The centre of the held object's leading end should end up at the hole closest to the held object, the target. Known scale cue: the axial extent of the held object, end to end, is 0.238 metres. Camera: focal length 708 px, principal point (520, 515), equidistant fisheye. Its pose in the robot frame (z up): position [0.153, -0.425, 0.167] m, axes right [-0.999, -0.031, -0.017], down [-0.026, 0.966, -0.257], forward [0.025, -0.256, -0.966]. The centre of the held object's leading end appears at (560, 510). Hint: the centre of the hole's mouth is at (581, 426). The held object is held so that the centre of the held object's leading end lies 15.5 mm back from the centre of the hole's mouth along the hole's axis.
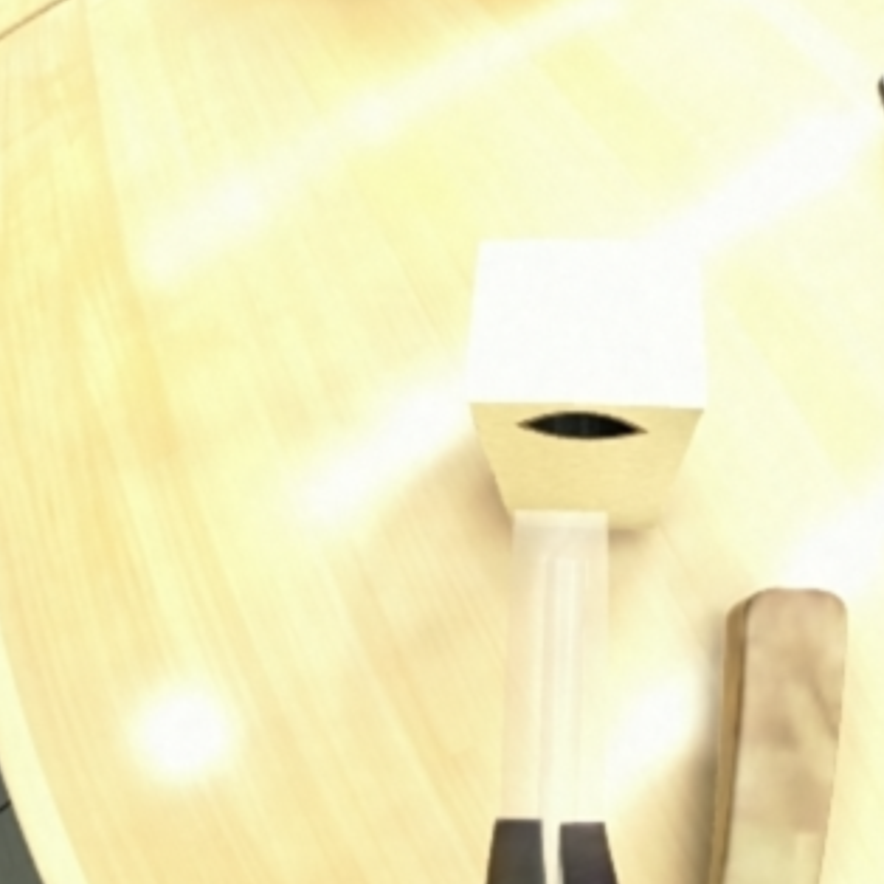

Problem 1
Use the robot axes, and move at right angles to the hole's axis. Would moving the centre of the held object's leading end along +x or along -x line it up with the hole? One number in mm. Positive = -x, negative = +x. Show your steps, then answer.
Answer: Move right ≈ 2.8 mm, along [-1.00, 0.02, 0.04]
Move farther from the camera ≈ 5.1 mm, along [-0.04, 0.00, -1.00]
x: 2.8 × -1.0 + 5.1 × -0.04 = -3.0 mm
Answer: +3.0
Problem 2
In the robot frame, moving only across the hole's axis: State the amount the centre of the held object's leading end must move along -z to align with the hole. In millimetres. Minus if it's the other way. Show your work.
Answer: Move right ≈ 2.8 mm, along [-1.00, 0.02, 0.04]
Move farther from the camera ≈ 5.1 mm, along [-0.04, 0.00, -1.00]
z: 2.8 × 0.04 + 5.1 × -1.0 = -5.0 mm
Answer: +5.0
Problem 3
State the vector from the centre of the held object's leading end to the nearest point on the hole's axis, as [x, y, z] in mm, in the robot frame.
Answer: [-3.0, 0.1, -5.0]
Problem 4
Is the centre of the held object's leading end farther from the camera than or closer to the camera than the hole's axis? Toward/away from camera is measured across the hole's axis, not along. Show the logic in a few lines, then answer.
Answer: Leading end at (560, 510), hole at (581, 426)
Gap along the axis ≈ 15.5 mm
Pushed straight in, it lands at (564, 413)
Its miss has a component of 12.6 px closer to the camera
Scale that way ≈ 2.46 px/mm
Offset = 12.6 / 2.46 = 5.1 mm
Answer: closer
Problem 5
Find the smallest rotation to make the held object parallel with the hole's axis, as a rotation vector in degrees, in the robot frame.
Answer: [14, 0, -2]
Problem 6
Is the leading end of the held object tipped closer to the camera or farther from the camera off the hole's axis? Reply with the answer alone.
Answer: closer
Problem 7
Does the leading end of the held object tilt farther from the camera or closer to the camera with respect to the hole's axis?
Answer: closer
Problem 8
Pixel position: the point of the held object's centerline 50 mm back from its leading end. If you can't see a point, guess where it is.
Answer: (552, 831)
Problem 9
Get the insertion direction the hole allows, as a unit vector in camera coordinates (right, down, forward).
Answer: [0.05, -0.97, 0.26]
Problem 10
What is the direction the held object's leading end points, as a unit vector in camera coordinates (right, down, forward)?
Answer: [0.02, -1.00, 0.01]
